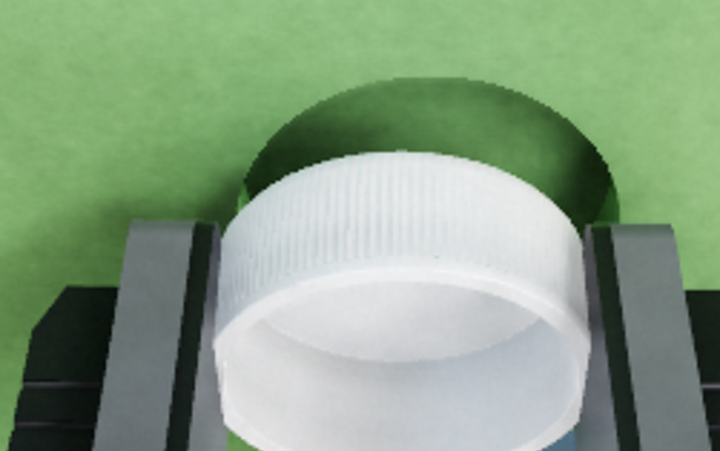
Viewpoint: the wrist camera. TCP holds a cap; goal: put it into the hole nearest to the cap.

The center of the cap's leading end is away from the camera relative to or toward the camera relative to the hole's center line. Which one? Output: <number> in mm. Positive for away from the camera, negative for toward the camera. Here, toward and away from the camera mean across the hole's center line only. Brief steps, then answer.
Leading end at (401, 254), hole at (429, 228)
Gap along the axis ≈ 3.0 mm
Pushed straight in, it lands at (401, 231)
Its miss has a component of 2.3 px away from the camera
Scale that way ≈ 8.56 px/mm
Offset = 2.3 / 8.56 = 0.3 mm
=> 0.3
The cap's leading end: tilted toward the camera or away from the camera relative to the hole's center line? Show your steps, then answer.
If it were straight, the cap would be seen about 43° from end-on
It's seen about 54° from end-on
Its back end leans 54 - 43 = 11° away from the camera, so its leading end points toward the camera
=> toward
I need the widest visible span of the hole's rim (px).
382
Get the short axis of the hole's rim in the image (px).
284
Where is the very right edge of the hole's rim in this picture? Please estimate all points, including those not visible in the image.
(620, 227)
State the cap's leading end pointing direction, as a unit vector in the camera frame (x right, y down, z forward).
[-0.03, -0.83, 0.56]
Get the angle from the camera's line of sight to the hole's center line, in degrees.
42
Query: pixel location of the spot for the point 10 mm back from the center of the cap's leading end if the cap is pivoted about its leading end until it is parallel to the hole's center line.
(401, 338)
